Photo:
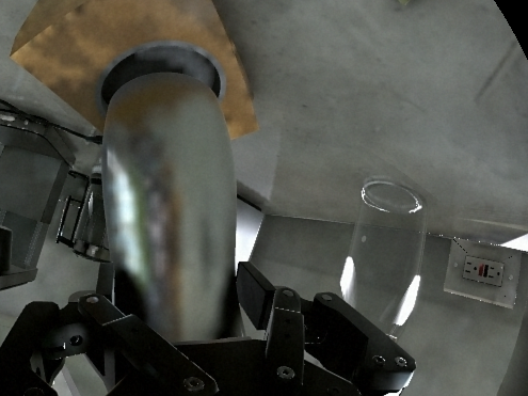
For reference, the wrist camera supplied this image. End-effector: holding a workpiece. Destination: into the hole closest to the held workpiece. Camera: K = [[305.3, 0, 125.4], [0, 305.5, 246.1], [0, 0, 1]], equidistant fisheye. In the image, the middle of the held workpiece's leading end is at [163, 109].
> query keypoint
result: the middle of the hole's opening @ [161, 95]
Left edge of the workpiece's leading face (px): [112, 117]
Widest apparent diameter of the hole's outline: 121 px
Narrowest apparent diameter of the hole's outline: 86 px
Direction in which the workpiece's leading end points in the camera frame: [0.00, -0.97, 0.25]
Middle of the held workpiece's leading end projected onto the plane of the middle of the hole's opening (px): [162, 103]
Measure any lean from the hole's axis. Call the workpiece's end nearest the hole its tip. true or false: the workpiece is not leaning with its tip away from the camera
true
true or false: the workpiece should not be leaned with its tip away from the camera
false
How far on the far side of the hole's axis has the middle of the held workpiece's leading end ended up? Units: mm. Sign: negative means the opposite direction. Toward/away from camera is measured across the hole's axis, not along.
8.0
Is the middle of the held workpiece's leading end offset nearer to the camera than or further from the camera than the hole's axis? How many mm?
8.0 mm further
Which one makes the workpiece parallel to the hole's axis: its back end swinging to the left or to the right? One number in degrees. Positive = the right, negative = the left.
7
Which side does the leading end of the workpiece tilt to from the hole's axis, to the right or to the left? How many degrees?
7° right
